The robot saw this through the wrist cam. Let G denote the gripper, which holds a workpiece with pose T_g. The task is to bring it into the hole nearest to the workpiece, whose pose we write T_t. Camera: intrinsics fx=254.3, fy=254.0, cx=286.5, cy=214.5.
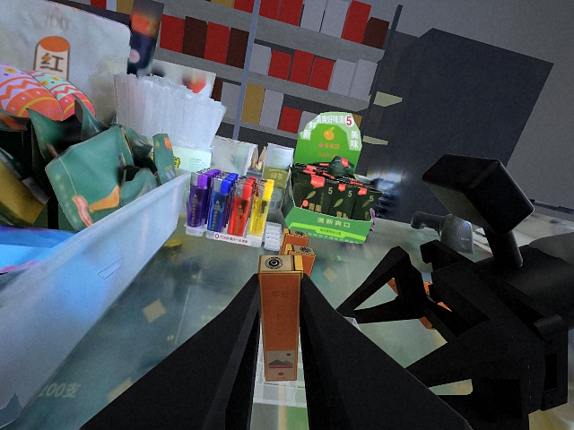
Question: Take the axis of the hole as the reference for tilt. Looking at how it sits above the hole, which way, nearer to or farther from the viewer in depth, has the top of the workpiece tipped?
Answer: Toward the viewer
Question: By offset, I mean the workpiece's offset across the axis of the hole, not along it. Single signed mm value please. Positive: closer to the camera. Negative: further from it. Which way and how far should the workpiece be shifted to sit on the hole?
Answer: -2.1
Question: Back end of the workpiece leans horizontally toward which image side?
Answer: Left
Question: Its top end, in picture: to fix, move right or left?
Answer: right
